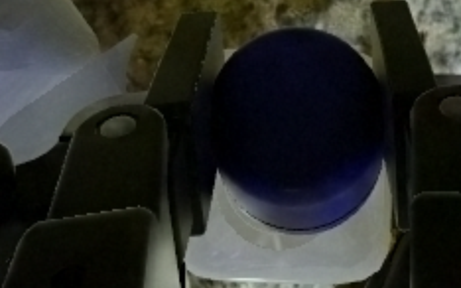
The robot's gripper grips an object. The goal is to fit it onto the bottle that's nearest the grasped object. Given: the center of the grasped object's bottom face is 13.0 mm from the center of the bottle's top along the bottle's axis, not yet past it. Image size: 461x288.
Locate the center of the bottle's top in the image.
(278, 178)
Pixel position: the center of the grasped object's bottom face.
(300, 144)
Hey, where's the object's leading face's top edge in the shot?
(302, 67)
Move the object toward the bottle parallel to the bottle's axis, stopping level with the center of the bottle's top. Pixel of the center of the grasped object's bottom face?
(299, 140)
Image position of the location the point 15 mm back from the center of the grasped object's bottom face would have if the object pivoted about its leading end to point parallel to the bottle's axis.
(302, 151)
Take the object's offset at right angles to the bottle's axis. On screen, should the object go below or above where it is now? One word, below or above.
below
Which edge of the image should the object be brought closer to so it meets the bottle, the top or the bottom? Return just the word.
bottom
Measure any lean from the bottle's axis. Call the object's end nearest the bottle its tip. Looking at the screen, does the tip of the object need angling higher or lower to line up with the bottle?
Higher
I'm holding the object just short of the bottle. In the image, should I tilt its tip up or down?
Up
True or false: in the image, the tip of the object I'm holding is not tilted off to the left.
True
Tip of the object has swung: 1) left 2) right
2
